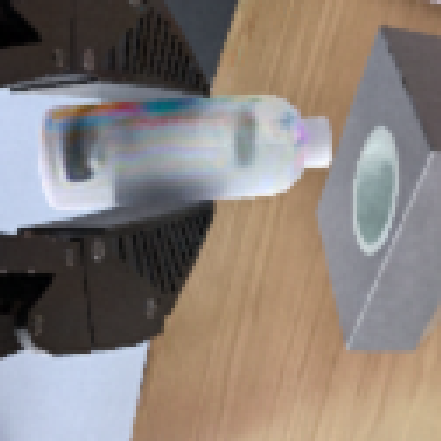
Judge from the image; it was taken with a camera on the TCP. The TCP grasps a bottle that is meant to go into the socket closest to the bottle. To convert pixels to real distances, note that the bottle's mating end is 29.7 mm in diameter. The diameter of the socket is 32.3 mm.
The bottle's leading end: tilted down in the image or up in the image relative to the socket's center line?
up
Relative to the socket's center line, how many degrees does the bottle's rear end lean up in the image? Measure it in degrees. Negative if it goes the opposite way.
-9
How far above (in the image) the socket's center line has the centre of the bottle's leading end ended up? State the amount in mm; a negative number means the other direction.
13
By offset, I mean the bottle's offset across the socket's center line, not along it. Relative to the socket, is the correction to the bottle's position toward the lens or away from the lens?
Toward the lens
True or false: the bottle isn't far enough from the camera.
False
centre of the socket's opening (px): (373, 190)
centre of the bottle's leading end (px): (326, 141)
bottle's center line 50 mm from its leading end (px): (165, 150)
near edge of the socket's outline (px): (393, 193)
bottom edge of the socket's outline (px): (368, 243)
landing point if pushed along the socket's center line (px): (364, 146)
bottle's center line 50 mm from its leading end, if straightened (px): (166, 123)
